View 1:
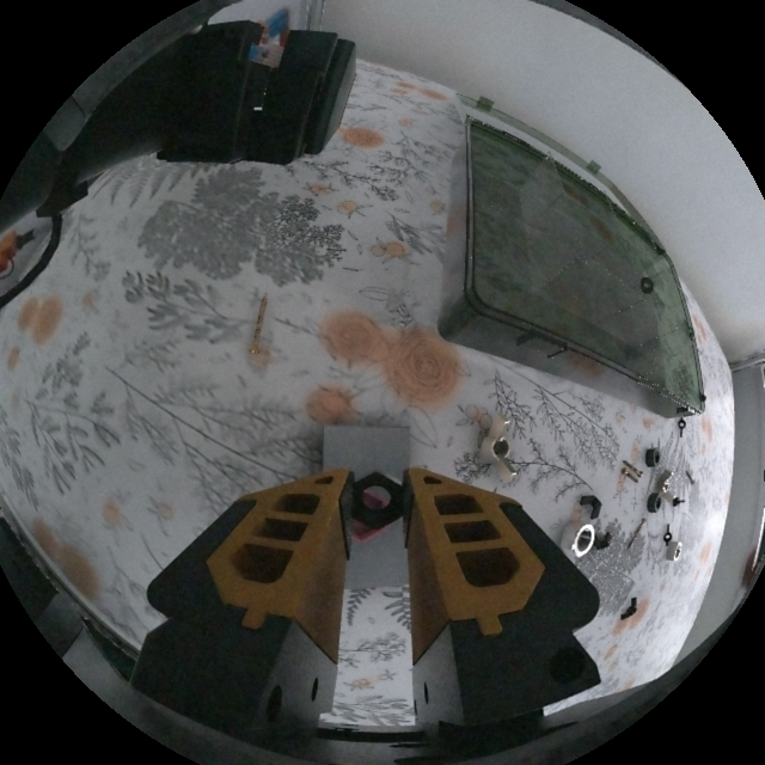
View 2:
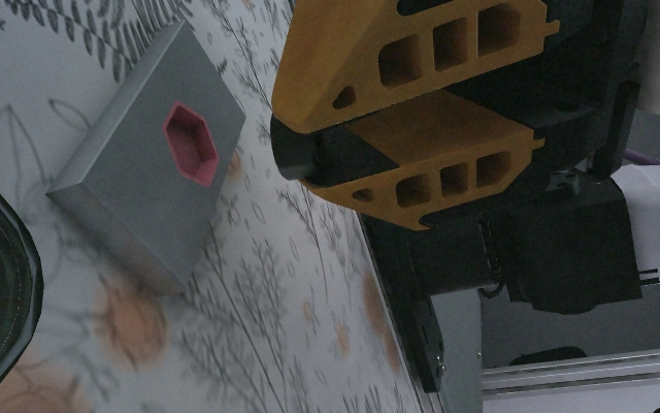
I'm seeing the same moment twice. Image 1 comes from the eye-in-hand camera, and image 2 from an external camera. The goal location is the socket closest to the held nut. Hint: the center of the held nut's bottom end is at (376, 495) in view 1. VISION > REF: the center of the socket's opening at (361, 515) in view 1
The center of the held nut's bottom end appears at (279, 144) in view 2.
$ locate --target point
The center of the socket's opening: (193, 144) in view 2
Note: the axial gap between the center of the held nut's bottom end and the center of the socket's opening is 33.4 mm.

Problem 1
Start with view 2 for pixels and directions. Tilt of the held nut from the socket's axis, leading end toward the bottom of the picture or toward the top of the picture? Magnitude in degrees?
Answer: Up, 8.7°
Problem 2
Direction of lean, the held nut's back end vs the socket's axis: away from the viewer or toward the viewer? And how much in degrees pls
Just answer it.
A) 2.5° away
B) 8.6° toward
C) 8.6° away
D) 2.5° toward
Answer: C
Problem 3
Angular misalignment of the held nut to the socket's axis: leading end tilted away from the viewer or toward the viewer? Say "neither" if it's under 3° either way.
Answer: Toward
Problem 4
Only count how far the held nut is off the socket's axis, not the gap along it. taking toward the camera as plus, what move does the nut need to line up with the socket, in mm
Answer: -13.6 mm
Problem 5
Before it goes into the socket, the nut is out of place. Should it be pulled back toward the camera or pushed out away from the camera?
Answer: Pushed out
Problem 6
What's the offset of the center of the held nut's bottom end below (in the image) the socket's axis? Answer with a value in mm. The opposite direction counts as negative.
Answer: 7.2
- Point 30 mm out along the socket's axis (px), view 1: (372, 533)
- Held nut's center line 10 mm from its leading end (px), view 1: (375, 501)
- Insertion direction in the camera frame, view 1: [-0.20, 0.22, 0.95]
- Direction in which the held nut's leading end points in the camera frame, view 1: [0.00, 0.17, 0.98]
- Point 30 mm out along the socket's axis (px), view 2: (278, 116)
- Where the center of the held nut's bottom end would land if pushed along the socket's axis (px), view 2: (176, 175)
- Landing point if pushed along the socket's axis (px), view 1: (363, 483)
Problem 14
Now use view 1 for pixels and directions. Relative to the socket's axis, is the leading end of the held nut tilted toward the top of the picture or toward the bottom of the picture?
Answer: Up
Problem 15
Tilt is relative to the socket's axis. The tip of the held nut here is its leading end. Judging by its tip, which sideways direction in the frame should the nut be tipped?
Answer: Left
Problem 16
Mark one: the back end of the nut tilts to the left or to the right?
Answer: left
